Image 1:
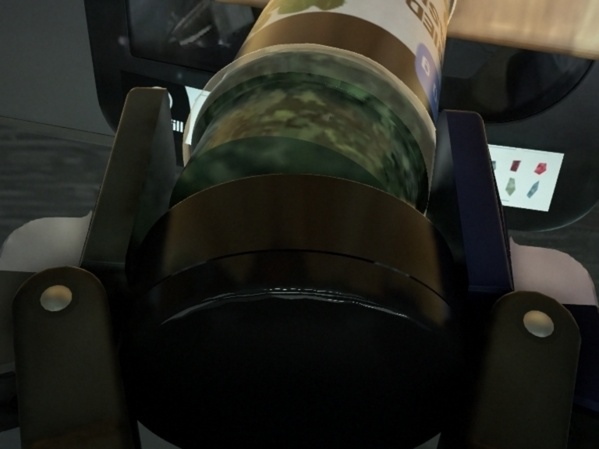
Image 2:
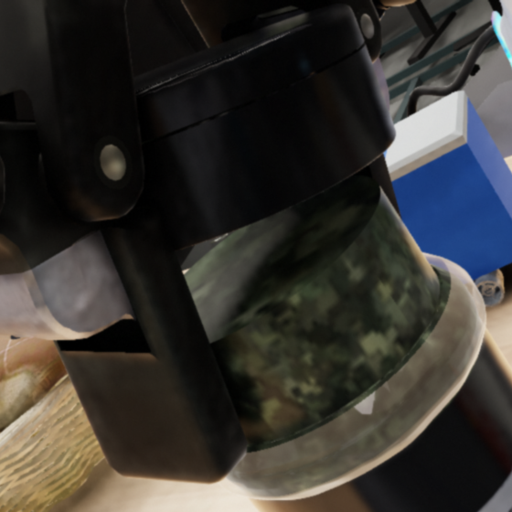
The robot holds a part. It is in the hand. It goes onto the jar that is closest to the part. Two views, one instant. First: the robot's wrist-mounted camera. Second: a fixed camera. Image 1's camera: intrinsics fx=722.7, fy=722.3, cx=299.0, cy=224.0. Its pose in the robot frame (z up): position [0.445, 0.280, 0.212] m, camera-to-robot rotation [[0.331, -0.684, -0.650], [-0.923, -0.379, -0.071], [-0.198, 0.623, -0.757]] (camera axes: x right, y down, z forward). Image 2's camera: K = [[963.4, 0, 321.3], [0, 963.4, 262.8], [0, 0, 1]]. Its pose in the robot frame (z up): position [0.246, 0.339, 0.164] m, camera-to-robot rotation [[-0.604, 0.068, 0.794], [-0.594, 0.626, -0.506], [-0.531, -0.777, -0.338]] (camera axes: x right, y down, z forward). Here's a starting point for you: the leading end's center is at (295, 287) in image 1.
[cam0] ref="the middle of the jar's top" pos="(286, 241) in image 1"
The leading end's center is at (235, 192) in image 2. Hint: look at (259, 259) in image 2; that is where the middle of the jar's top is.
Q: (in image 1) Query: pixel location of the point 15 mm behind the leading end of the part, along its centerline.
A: (293, 370)
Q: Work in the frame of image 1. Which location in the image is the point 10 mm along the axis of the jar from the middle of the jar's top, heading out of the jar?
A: (272, 281)
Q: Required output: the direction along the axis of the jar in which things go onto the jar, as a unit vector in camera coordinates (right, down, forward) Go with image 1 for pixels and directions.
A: [0.20, -0.62, 0.76]
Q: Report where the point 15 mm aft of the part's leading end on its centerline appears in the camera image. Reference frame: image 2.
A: (195, 95)
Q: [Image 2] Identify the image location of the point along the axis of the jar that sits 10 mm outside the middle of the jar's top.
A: (220, 205)
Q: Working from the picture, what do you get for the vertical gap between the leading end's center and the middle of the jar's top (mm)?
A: 10 mm
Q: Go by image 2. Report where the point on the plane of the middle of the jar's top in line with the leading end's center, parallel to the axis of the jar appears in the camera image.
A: (272, 244)
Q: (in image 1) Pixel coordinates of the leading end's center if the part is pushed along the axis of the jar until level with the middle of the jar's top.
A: (307, 246)
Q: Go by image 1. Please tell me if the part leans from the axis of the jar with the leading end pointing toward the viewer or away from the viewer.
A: toward
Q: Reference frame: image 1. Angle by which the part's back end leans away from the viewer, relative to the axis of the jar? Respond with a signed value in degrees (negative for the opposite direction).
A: 5
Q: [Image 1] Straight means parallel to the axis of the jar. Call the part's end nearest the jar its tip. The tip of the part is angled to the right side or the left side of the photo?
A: It is angled to the left side.
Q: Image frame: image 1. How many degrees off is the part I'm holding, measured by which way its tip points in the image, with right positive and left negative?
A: -12°
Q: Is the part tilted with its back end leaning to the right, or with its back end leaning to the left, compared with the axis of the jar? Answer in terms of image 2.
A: right
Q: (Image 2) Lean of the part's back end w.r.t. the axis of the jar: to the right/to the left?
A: right
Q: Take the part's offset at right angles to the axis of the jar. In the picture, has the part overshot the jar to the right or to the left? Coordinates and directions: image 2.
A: It has overshot to the right.
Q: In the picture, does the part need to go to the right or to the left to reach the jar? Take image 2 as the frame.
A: It needs to go to the left.
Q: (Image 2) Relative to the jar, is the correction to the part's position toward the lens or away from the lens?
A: Toward the lens
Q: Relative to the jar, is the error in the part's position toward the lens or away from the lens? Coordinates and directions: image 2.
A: Away from the lens
